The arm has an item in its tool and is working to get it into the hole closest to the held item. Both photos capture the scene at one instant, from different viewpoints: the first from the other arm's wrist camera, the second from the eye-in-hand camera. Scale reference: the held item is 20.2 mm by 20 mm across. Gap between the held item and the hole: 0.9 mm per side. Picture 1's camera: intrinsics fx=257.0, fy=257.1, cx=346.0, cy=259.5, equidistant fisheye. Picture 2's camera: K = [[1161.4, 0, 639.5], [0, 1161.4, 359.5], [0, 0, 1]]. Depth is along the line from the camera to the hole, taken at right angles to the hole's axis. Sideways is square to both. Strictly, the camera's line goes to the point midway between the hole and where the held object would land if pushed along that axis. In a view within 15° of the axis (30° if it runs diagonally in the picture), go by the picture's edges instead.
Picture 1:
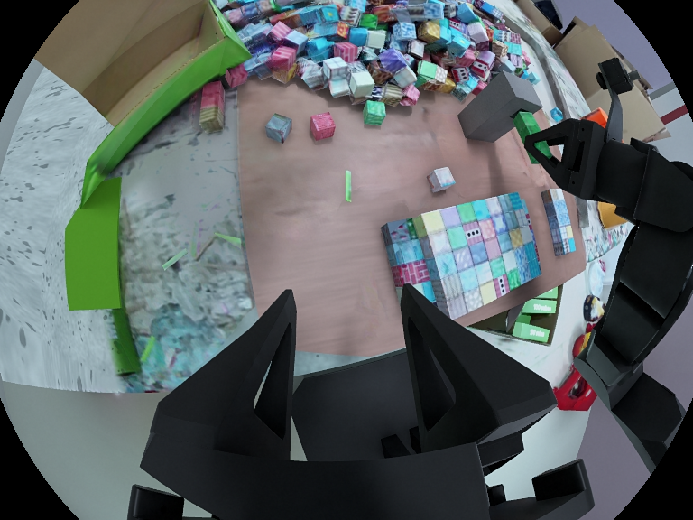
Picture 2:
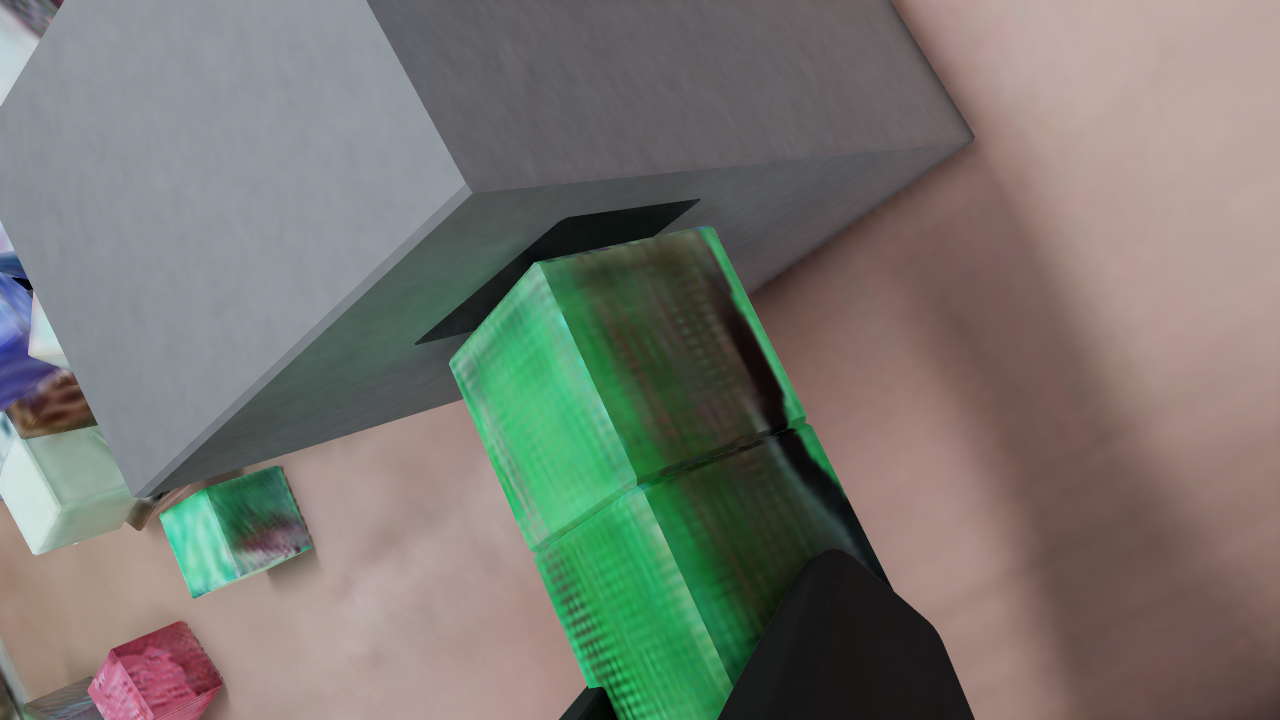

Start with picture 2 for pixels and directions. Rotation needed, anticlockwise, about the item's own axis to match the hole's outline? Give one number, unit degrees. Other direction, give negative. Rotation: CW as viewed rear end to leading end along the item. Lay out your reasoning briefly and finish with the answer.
Across its leading end, its midline runs from [485, 314] to [659, 272]
Matched to the hole, that would run from [501, 299] to [642, 286]
So it's rolled about 17° anticlockwise
Answer: -17

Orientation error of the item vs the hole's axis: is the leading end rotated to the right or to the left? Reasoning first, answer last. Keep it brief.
Leading end at [577, 292]
30 mm back along its center line: [716, 593]
If it were straight, that would be at [737, 582]
The difference has a component of 23.3 px to the left
At about 11.36 px/mm, that's 23.3 / 11.36 = 2.1 mm
Its rear end leans asin(2.1 / 30) = 4° that way, so its leading end points to the right
Answer: right

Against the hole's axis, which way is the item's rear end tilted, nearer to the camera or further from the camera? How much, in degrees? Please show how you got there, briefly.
If it were straight, the item would be seen about 78° from end-on
It's seen about 74° from end-on
Its rear end leans 78 - 74 = 4° nearer to the camera, so its leading end points further from the camera
Answer: nearer, 4 degrees

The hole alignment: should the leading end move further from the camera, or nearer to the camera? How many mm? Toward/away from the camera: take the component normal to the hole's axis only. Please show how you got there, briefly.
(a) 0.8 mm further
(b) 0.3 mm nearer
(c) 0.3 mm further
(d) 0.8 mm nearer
Picture 2: leading end at [577, 292], hole at [560, 270]
Picture 1: leading end at [521, 116], hole at [520, 114]
Let g be the gap along the axis, d the offset away from picture 2's camera, and s the offset to the right in picture 2
s ≈ 0.4 mm
In picture 2 it looks 2.5 mm out along the axis: 0.97 g + 0.23 d = 2.5
In picture 1 it looks 0.8 mm across the axis (right is positive): -1.0 d - 0.09 s = 0.8
Solving: g = 2.8 mm, d = -0.8 mm
Answer: a

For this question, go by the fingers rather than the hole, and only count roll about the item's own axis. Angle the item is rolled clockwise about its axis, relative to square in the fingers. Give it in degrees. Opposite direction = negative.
-18

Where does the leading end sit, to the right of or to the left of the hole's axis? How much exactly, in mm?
right, 0.4 mm
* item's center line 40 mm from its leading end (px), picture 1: [535, 144]
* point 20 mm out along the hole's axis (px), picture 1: [526, 129]
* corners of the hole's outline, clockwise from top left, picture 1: [509, 117], [520, 108], [531, 112], [520, 120]
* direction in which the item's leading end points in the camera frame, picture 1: [-0.14, -0.98, 0.16]
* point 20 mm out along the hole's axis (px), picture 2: [664, 458]
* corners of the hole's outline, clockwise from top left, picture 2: [411, 346], [563, 217], [703, 198], [558, 310]
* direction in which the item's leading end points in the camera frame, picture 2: [-0.42, -0.89, 0.20]
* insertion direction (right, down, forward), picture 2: [-0.48, -0.87, 0.14]
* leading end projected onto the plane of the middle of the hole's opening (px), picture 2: [562, 266]
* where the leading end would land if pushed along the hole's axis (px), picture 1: [521, 114]
